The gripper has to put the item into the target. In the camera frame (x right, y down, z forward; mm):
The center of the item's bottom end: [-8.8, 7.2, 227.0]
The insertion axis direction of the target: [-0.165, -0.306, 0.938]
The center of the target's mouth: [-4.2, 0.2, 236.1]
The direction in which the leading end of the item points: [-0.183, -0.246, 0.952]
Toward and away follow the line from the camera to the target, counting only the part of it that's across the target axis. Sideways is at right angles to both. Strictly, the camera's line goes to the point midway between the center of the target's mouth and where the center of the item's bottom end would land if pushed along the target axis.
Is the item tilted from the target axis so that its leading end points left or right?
left

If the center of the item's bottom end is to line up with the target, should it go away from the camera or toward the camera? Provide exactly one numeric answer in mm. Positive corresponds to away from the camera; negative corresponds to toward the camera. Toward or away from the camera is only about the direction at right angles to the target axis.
-1.2

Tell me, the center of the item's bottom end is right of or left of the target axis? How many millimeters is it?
left, 7.3 mm

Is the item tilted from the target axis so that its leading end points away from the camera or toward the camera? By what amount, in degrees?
away, 3°
